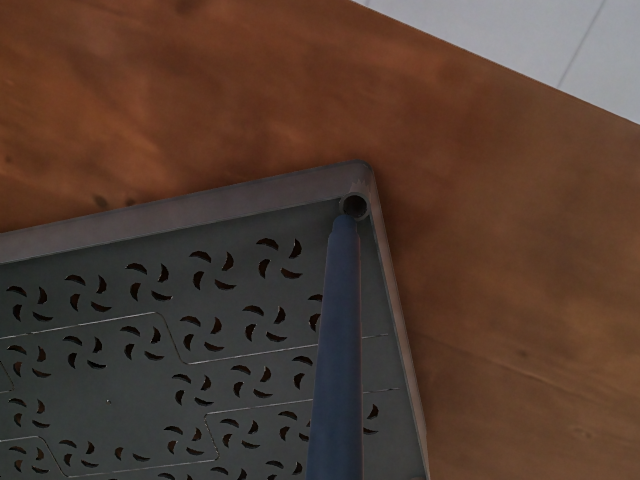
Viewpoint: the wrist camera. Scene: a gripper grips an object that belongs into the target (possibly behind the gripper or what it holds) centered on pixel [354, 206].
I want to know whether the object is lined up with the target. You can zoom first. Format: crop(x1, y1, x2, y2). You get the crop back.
crop(290, 180, 400, 290)
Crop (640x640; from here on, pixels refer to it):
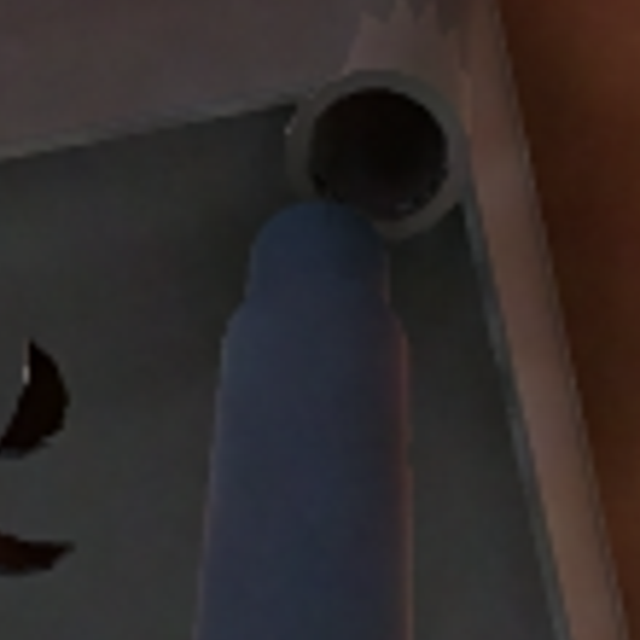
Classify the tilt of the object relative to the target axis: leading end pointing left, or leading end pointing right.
left
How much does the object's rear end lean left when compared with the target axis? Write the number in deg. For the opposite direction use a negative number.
-1.9
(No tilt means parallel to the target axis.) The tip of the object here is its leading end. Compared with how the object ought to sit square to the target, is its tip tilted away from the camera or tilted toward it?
Toward it
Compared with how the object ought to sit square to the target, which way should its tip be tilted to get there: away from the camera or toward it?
Away from the camera
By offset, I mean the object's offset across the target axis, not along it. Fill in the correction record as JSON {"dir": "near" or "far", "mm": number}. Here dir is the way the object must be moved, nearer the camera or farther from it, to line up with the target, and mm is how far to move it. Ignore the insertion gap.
{"dir": "near", "mm": 9.8}
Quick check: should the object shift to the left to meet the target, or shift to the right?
It should shift to the right.
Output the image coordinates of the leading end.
(318, 263)
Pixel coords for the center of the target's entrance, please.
(377, 156)
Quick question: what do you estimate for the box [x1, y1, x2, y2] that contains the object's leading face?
[250, 201, 387, 324]
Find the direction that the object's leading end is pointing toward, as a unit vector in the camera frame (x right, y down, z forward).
[0.06, -0.46, 0.88]
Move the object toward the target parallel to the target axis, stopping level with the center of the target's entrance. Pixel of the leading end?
(320, 252)
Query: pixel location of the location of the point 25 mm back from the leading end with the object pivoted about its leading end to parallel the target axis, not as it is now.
(305, 376)
